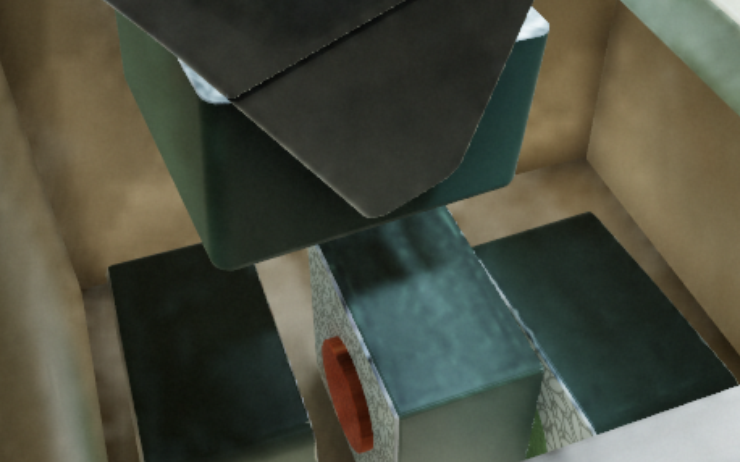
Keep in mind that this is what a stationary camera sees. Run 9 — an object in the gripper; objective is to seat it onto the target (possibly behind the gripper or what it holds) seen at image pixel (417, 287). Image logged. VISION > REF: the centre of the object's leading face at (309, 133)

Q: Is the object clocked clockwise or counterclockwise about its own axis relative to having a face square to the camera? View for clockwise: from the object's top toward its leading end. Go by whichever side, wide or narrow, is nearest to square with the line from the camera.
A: Counterclockwise
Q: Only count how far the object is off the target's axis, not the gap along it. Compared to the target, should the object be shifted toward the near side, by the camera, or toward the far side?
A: Toward the near side, 2.9 mm.
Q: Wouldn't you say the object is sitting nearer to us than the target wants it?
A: No
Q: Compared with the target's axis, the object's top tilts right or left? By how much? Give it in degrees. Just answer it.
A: 5 degrees right
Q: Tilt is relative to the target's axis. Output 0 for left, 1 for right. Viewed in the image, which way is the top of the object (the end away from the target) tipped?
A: 1
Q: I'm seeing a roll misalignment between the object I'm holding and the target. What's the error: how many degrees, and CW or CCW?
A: 5° CCW
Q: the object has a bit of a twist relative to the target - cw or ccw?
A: ccw
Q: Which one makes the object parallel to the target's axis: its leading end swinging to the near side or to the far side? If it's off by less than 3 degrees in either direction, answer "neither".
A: neither
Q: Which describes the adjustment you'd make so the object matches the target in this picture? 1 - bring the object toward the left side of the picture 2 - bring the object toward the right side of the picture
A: 2
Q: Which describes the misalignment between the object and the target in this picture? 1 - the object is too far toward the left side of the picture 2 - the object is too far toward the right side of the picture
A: 1
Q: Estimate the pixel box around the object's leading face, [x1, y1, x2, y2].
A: [122, 28, 515, 282]
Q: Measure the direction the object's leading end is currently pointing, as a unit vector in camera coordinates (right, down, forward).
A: [-0.08, 0.74, 0.67]
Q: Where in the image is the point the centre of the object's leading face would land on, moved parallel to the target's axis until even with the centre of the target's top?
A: (319, 273)
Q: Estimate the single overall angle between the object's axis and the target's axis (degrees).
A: 5
